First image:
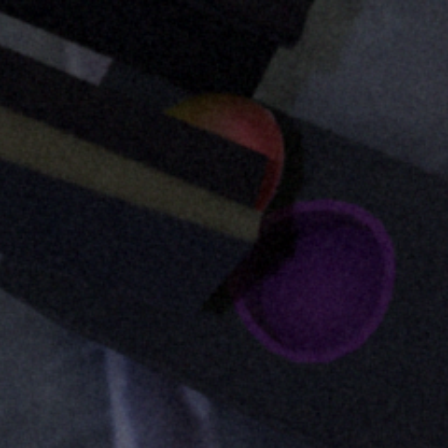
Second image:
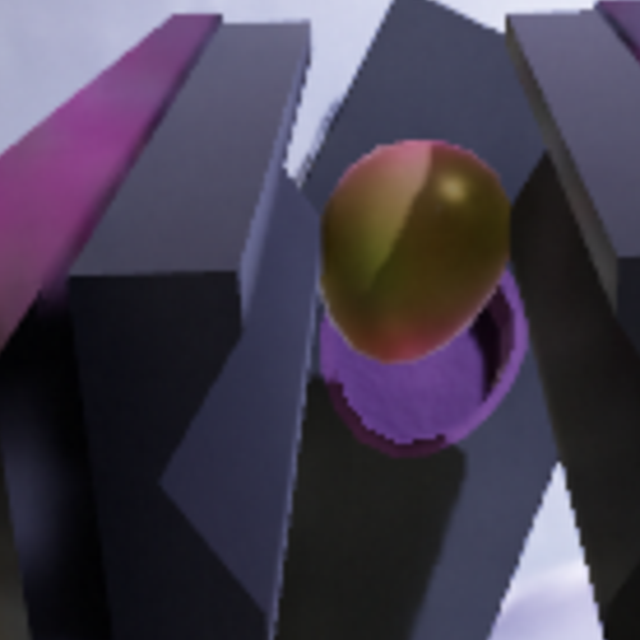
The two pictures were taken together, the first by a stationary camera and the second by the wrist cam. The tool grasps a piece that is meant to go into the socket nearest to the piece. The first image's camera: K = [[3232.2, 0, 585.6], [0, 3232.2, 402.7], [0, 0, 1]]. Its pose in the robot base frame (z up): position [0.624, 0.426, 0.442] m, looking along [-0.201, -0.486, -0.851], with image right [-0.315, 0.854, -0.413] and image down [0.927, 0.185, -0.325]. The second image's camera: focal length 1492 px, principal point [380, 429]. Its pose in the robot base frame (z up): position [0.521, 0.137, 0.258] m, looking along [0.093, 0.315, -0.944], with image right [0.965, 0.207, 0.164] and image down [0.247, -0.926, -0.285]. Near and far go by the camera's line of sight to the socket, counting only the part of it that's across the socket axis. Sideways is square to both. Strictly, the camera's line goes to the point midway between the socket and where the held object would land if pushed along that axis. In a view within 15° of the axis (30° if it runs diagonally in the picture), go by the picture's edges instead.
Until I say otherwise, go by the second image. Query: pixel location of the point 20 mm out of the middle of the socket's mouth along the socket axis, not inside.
[466, 269]

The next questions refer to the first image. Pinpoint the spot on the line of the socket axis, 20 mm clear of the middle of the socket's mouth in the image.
[228, 221]

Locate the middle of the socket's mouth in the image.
[309, 280]

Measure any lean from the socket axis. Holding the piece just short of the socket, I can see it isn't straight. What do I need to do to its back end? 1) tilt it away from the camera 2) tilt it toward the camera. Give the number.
2

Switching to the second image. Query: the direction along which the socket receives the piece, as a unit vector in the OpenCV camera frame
[-0.16, 0.28, 0.94]

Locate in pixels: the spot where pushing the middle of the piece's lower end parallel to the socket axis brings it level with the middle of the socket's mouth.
[371, 342]

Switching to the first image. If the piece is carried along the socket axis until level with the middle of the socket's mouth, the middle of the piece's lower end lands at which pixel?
[314, 238]

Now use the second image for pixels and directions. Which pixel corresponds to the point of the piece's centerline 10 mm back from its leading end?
[432, 229]

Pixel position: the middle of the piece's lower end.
[410, 258]

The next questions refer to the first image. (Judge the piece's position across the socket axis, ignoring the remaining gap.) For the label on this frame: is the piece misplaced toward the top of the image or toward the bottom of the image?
Top

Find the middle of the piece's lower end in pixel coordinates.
[225, 171]

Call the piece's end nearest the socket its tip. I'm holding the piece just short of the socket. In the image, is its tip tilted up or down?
Up

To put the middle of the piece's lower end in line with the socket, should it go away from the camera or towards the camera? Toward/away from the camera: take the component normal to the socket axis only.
Towards

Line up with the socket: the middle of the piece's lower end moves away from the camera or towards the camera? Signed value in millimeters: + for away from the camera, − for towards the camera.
-3.2

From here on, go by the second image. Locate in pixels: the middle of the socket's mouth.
[424, 343]
